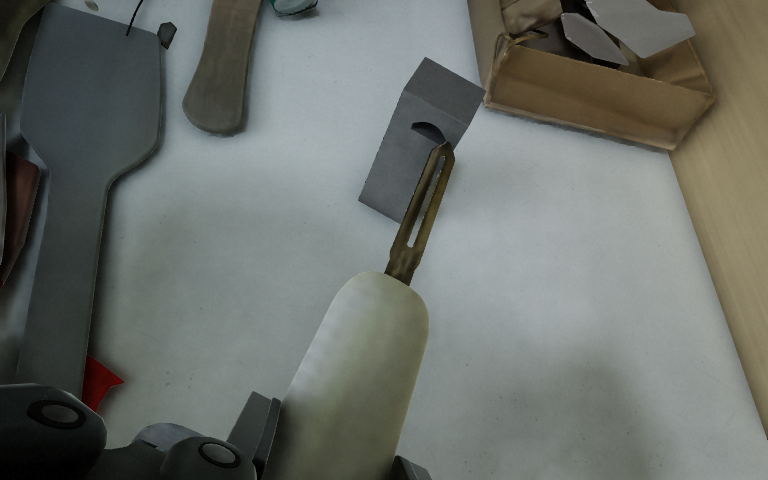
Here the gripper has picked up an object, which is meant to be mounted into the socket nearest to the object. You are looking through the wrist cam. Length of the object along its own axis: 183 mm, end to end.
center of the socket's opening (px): [429, 131]
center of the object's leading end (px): [448, 142]
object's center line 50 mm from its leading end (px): [410, 239]
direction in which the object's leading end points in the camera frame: [0.33, -0.74, 0.59]
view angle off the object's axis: 39.6°
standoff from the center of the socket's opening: 0.1 cm
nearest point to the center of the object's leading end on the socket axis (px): [428, 133]
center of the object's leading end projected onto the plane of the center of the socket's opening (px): [449, 140]

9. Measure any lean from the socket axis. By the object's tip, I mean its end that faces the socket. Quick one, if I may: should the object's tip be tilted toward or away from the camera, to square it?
Toward
